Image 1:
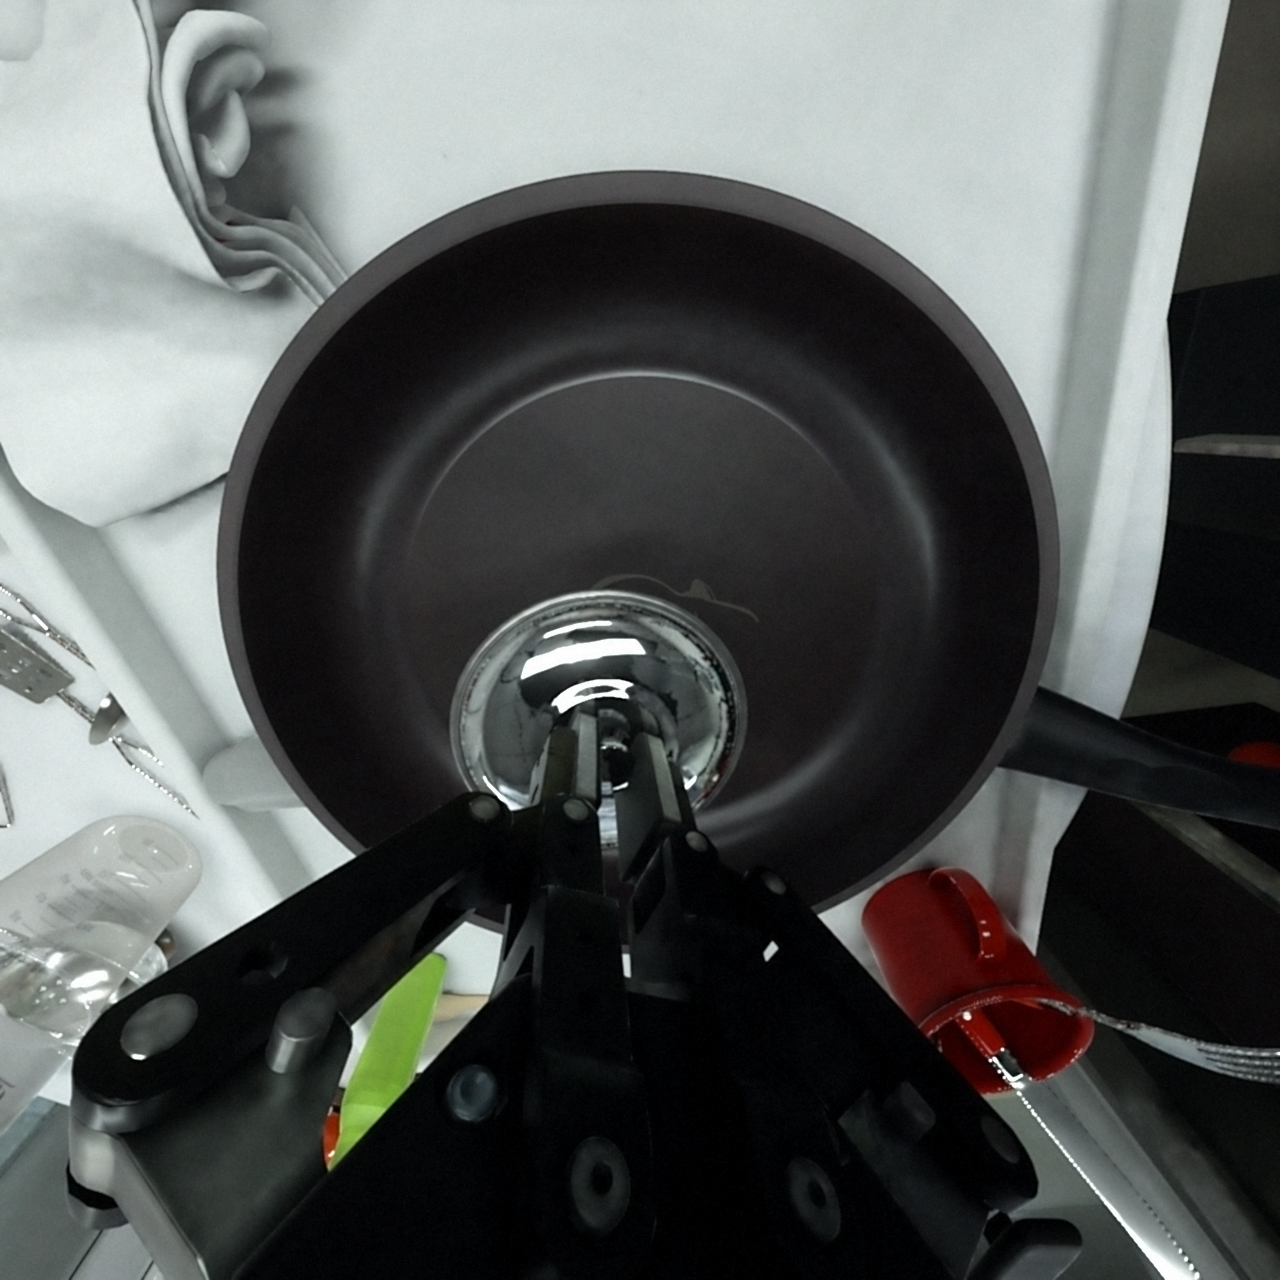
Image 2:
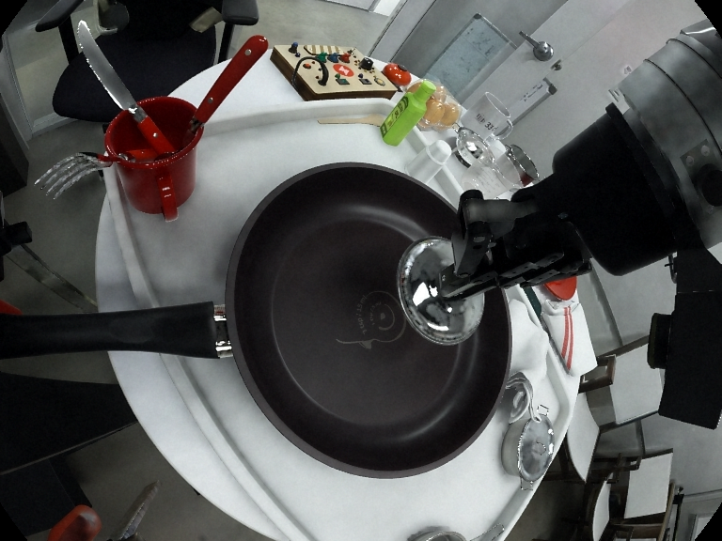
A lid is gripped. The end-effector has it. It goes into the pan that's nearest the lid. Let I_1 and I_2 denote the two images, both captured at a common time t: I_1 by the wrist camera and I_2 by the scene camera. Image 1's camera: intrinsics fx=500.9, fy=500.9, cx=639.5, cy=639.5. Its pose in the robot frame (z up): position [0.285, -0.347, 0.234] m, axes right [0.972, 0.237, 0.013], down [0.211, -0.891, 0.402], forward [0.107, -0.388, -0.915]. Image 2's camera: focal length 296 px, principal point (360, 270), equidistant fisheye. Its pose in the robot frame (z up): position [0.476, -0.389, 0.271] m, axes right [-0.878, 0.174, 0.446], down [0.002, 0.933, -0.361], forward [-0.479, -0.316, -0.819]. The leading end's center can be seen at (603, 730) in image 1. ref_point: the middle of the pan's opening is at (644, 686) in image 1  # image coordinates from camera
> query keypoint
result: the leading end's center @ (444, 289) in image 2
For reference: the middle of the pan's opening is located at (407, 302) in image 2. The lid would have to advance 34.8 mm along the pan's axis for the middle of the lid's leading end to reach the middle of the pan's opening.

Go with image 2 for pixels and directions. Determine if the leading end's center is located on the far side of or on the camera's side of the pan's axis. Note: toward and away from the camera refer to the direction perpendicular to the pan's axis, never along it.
Far side
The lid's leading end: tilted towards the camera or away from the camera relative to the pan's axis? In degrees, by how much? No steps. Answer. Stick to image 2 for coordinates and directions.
6° away
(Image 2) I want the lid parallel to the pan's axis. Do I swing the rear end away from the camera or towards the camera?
Away
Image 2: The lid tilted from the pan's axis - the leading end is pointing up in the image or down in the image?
Up
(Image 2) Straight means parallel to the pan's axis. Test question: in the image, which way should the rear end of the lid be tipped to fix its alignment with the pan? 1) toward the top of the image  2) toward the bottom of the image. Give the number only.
1
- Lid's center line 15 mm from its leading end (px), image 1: (606, 755)
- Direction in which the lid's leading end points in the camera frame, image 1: [-0.12, -0.33, 0.93]
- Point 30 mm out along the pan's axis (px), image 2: (428, 292)
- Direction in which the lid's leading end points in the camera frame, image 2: [-0.38, 0.27, 0.88]
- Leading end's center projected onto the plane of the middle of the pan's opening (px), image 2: (419, 300)
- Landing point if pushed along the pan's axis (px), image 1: (608, 679)
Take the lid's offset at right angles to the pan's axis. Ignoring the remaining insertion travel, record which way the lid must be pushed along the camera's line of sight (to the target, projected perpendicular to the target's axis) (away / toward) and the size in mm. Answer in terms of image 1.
Away, 2.9 mm
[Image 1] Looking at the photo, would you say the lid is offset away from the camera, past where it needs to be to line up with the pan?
No
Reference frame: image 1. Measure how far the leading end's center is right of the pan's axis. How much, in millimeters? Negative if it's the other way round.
-14.1
